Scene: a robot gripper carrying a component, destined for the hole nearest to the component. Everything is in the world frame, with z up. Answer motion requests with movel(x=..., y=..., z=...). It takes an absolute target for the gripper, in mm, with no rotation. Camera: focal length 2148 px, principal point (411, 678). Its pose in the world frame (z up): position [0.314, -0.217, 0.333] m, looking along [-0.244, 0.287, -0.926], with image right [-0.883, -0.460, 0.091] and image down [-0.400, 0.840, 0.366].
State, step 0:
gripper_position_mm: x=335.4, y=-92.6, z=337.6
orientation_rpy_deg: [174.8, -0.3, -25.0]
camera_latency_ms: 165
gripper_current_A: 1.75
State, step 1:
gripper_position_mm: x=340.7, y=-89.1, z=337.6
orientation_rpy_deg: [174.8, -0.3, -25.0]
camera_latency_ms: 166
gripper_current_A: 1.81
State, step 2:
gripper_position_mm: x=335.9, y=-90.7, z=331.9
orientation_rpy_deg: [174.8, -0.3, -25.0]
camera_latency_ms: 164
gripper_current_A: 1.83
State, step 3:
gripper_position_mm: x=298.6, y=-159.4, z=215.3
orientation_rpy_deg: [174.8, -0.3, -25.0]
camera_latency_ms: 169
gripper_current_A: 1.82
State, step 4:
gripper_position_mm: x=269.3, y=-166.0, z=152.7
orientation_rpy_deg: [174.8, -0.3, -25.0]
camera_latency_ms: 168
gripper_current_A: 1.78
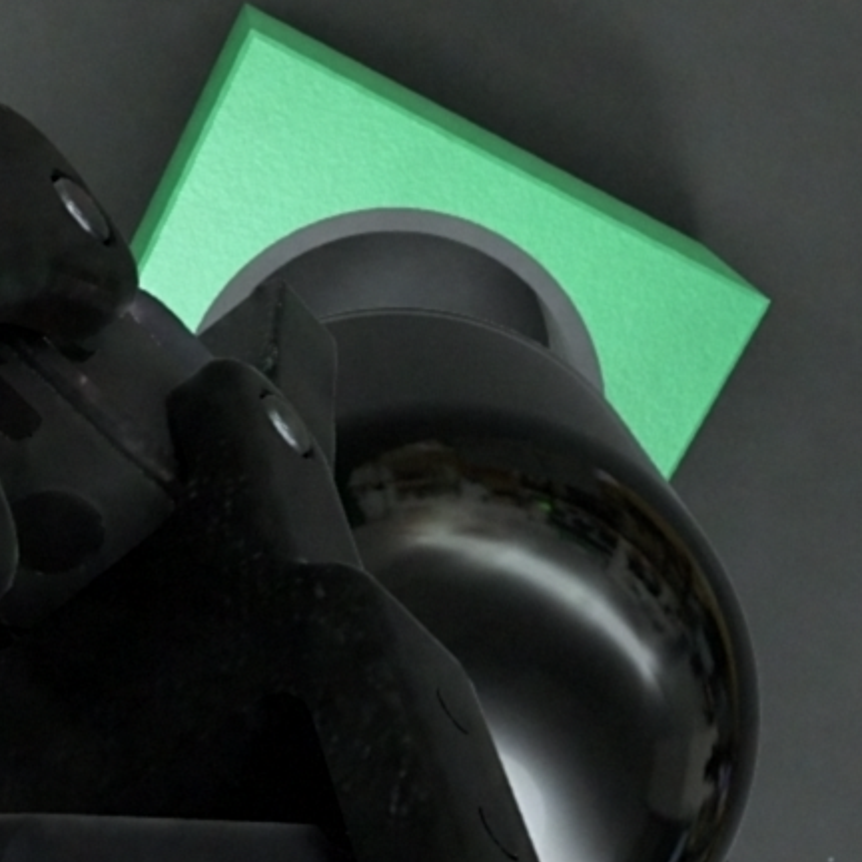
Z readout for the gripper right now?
152.7 mm
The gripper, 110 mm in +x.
movel(x=379.3, y=-166.0, z=152.7)
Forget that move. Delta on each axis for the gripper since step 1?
x=-71.4, y=-76.9, z=-184.9
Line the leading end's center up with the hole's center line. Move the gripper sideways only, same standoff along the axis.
movel(x=257.3, y=-160.3, z=152.7)
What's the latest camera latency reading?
168 ms
